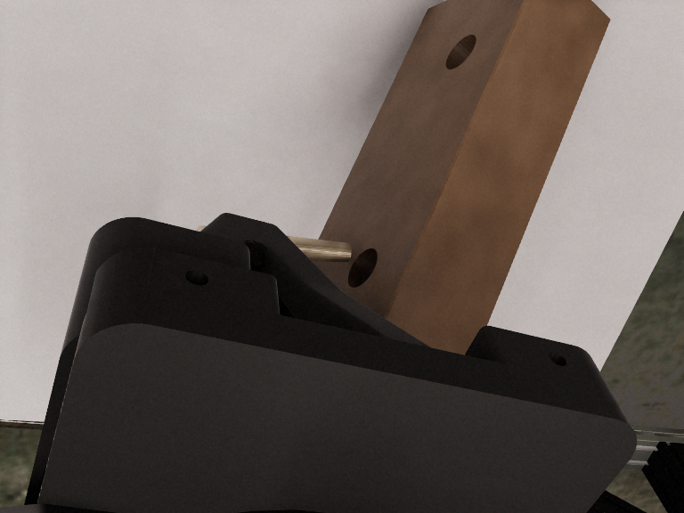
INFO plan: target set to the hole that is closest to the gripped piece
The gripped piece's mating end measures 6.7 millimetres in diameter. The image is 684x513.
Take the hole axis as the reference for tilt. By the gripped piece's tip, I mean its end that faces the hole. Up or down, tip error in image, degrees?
Up 24°
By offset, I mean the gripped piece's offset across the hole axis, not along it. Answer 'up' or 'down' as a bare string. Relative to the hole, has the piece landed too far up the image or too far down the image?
up
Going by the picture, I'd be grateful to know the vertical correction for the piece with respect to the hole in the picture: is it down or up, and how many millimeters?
Down, 1.3 mm
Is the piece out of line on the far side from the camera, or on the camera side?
On the far side from the camera, 7.6 mm.
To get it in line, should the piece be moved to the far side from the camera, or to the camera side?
To the camera side, 7.6 mm.
